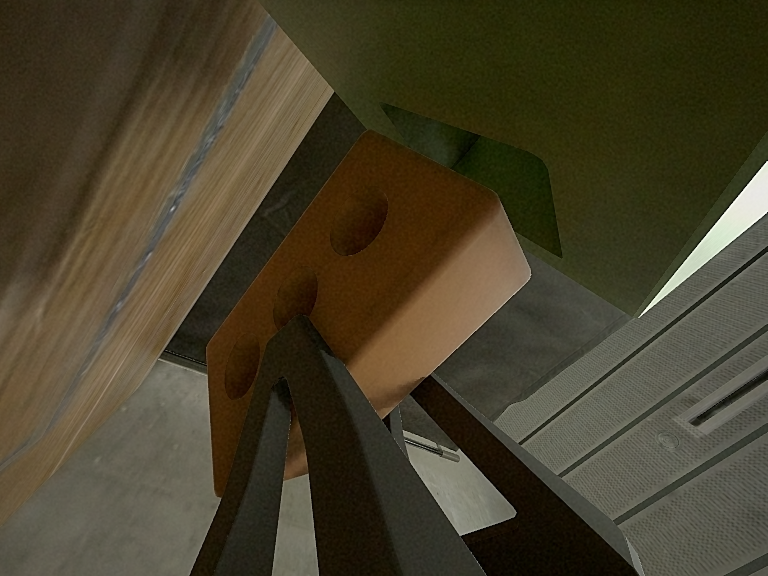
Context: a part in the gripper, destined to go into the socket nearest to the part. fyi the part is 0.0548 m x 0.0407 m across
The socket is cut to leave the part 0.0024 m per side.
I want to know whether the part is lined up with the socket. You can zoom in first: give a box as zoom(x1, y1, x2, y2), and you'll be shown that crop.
zoom(260, 0, 700, 440)
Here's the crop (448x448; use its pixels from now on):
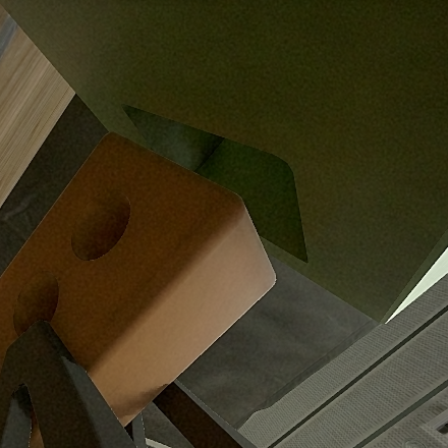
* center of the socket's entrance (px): [211, 181]
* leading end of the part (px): [193, 199]
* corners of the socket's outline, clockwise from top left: [117, 101], [291, 160], [308, 264], [181, 189]
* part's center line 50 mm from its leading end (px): [87, 320]
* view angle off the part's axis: 79°
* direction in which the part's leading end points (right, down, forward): [0.65, -0.73, -0.22]
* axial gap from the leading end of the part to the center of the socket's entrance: 7.7 mm
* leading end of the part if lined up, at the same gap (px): [193, 202]
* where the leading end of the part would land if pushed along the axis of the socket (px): [212, 177]

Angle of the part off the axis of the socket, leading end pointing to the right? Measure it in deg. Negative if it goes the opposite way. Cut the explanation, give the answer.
1

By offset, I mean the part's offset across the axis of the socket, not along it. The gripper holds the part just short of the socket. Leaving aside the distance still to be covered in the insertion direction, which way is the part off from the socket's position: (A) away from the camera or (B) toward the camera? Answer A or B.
B

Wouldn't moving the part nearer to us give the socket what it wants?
No
